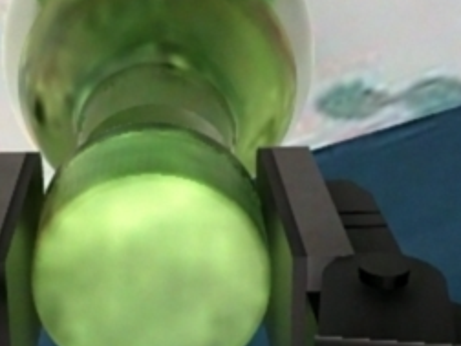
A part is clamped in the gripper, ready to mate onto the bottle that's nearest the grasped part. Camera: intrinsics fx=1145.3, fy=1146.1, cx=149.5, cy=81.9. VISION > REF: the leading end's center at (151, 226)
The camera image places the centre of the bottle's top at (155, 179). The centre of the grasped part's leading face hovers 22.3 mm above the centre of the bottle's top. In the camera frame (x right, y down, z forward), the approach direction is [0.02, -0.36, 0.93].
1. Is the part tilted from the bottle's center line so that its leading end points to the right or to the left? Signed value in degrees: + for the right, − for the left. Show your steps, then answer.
Leading end at (151, 226)
10 mm back along its center line: (151, 259)
If it were straight, that would be at (150, 263)
The difference has a component of 0.6 px to the right
At about 7.82 px/mm, that's 0.6 / 7.82 = 0.1 mm
Its tail end leans asin(0.1 / 10) = 1° that way, so its leading end points to the left
Final answer: -1
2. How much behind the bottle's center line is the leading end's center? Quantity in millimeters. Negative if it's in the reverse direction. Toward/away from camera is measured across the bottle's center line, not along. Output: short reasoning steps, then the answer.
Leading end at (151, 226), bottle at (155, 179)
Gap along the axis ≈ 22.3 mm
Pushed straight on, it lands at (153, 156)
Its miss has a component of 22.9 px toward the viewer
Scale that way ≈ 5.85 px/mm
Offset = 22.9 / 5.85 = 3.9 mm
Final answer: -3.9
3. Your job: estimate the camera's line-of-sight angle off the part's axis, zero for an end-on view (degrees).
25 deg
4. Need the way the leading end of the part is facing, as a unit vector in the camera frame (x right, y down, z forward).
[0.01, -0.31, 0.95]
